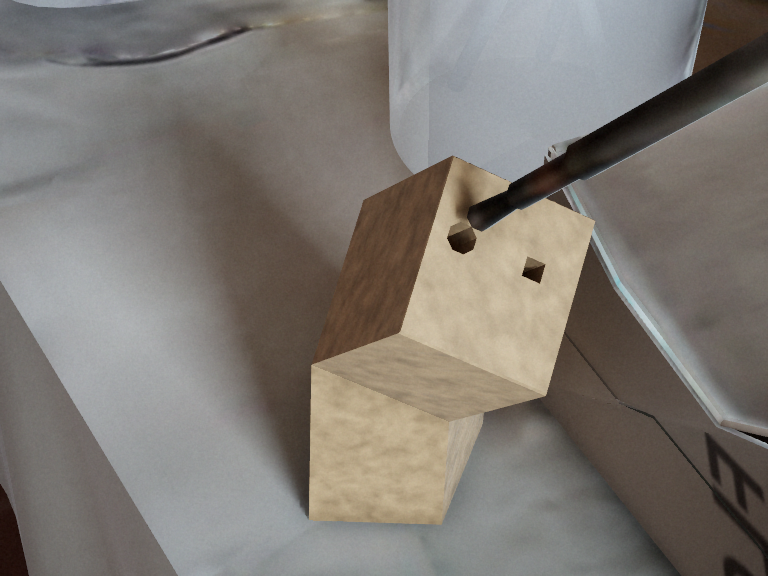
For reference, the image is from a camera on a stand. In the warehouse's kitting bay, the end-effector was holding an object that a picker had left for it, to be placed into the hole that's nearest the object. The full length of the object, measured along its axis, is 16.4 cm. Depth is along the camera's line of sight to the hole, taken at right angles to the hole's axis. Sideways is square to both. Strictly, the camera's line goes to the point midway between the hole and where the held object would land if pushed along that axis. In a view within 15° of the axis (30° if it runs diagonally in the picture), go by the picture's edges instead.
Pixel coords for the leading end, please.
(477, 218)

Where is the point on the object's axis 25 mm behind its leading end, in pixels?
(531, 188)

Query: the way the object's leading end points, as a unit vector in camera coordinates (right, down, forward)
[-0.45, 0.24, 0.86]

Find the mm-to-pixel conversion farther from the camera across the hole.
3.7

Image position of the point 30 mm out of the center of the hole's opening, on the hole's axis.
(520, 213)

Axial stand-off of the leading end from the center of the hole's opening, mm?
5.8 mm

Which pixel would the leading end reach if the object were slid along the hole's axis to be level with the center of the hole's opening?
(466, 223)

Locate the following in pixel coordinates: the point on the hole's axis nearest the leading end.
(472, 233)

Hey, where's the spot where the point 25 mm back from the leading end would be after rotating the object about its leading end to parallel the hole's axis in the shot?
(526, 197)

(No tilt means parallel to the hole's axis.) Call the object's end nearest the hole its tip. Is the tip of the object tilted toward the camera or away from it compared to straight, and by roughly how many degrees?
Toward the camera, 4°

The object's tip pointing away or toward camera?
toward

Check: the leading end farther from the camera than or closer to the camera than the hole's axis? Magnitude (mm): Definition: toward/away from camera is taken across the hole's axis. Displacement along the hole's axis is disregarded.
2.8 mm farther

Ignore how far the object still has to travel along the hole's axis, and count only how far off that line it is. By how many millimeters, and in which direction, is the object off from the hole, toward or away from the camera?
2.8 mm away from the camera

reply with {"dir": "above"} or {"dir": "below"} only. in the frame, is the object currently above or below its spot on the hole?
{"dir": "above"}

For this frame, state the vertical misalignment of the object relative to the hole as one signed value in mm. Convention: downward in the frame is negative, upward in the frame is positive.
+2.7 mm
